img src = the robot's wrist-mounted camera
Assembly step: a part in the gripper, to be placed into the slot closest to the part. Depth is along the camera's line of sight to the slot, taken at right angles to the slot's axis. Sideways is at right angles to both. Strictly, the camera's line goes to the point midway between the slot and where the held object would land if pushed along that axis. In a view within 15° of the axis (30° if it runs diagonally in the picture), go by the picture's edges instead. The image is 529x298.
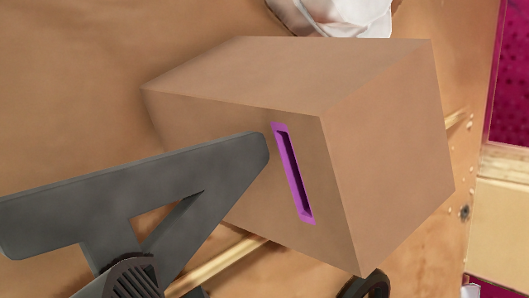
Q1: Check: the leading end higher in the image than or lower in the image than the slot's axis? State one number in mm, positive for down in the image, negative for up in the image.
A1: -9.8
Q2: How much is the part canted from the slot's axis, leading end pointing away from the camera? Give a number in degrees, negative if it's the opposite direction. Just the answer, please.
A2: 5
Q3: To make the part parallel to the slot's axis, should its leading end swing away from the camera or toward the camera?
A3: toward
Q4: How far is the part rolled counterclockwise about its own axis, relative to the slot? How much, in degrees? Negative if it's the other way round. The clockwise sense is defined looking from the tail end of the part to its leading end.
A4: -1
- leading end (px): [262, 144]
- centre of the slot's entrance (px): [293, 174]
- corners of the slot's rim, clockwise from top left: [273, 129], [287, 132], [312, 218], [299, 213]
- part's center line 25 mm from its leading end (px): [180, 201]
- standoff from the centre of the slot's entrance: 2.5 mm
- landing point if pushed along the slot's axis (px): [269, 138]
